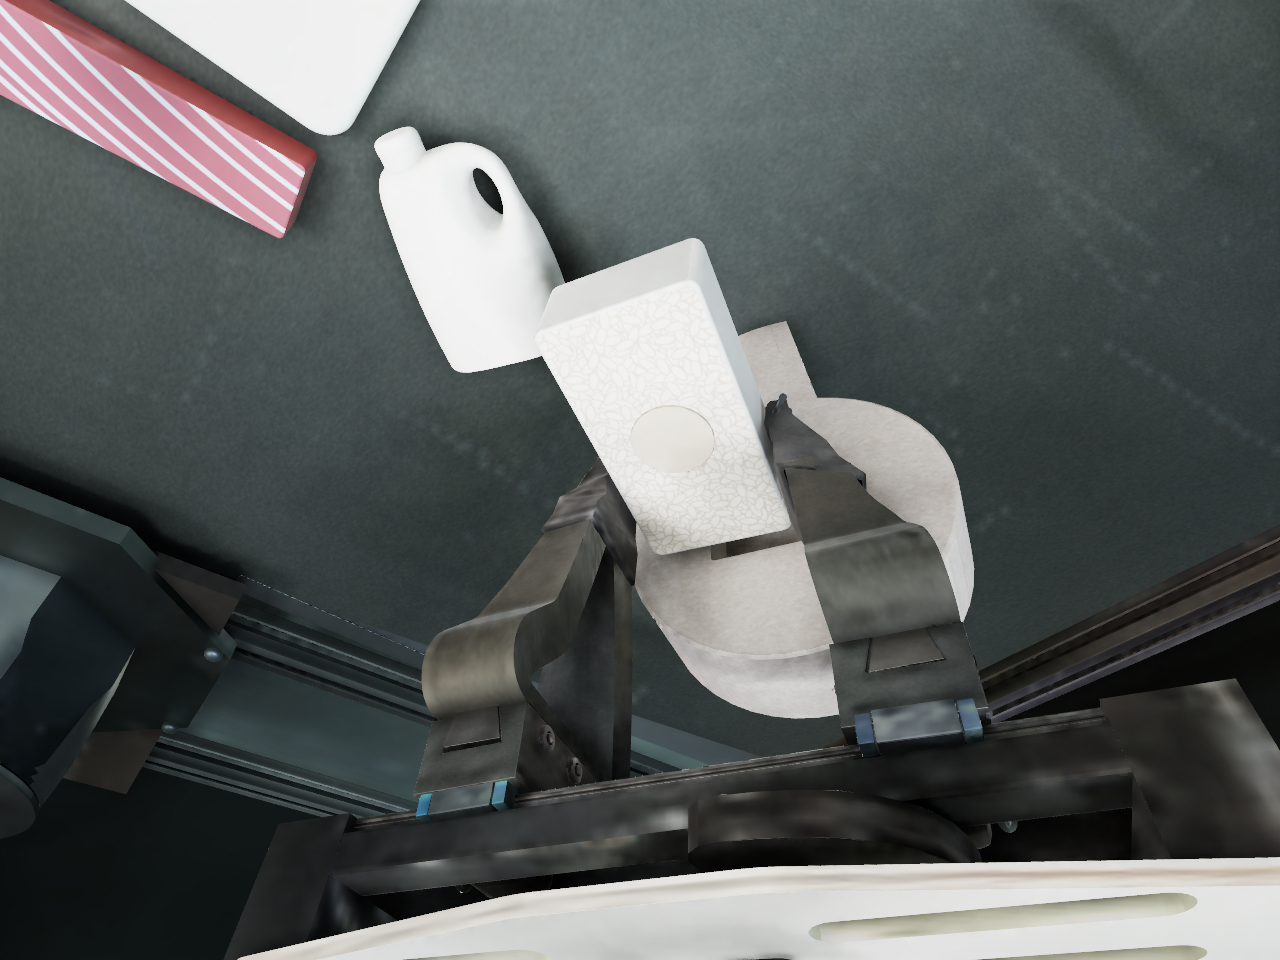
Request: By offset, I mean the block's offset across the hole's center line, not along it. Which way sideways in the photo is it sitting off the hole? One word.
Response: left
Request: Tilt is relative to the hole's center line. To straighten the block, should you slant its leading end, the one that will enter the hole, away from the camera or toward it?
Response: away
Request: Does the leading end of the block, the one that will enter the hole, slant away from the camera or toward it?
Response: toward
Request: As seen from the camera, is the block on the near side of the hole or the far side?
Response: far
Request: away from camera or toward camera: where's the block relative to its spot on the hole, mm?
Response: away from camera, 3.6 mm
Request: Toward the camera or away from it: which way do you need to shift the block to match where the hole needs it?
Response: Toward
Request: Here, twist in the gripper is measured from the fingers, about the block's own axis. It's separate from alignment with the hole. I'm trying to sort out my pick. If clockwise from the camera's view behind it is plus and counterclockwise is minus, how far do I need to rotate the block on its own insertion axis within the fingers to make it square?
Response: -2°
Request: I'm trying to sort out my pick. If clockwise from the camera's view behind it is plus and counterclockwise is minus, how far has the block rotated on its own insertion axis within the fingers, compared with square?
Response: 2°
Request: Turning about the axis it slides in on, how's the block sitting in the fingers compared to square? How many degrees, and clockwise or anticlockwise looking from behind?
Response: 2 degrees clockwise
